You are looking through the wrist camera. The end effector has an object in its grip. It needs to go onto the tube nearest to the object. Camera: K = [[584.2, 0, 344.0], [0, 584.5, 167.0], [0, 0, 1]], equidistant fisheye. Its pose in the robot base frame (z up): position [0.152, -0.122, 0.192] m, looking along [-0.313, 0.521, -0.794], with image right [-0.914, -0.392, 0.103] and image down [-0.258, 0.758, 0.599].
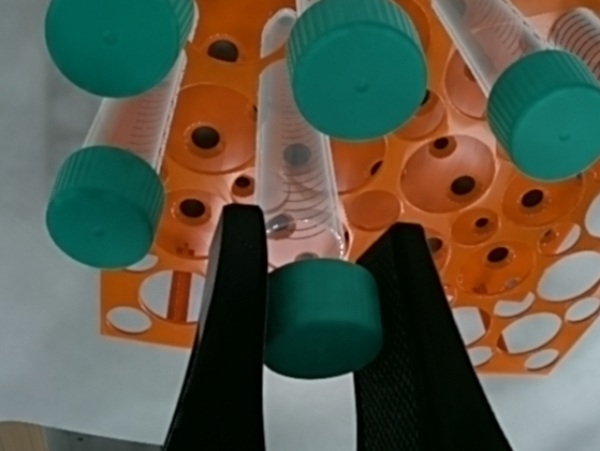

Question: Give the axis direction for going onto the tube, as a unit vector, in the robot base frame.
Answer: [0.00, 0.00, -1.00]
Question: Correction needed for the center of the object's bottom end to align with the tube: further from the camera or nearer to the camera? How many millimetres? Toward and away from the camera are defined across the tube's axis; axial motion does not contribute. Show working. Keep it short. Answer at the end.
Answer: Leading end at (314, 295), tube at (299, 252)
Gap along the axis ≈ 9.1 mm
Pushed straight on, it lands at (311, 257)
Its miss has a component of 5.7 px further from the camera
Scale that way ≈ 3.9 px/mm
Offset = 5.7 / 3.9 = 1.5 mm
Answer: Nearer, 1.5 mm
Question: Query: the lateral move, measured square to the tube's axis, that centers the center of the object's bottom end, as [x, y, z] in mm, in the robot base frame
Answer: [2.4, -0.6, 0.0]
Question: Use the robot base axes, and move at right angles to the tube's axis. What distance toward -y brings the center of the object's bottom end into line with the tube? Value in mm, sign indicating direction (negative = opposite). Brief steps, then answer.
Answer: Move to the right ≈ -2.0 mm, along [-0.92, -0.40, 0.00]
Move further from the camera ≈ -1.5 mm, along [-0.40, 0.92, 0.00]
y: -2.0 × -0.4 + -1.5 × 0.92 = -0.6 mm
Answer: 0.6
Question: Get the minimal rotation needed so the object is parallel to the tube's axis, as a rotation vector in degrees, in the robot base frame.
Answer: [5, 4, 0]
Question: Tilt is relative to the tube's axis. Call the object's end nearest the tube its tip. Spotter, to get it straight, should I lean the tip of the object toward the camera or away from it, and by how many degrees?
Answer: Away from the camera, 6°
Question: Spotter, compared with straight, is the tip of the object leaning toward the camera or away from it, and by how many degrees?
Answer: Toward the camera, 6°
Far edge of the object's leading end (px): (316, 328)
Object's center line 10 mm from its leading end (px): (320, 346)
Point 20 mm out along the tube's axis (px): (306, 343)
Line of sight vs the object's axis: 55°
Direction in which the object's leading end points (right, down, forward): [-0.13, -0.67, 0.73]
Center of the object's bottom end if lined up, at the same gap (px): (302, 291)
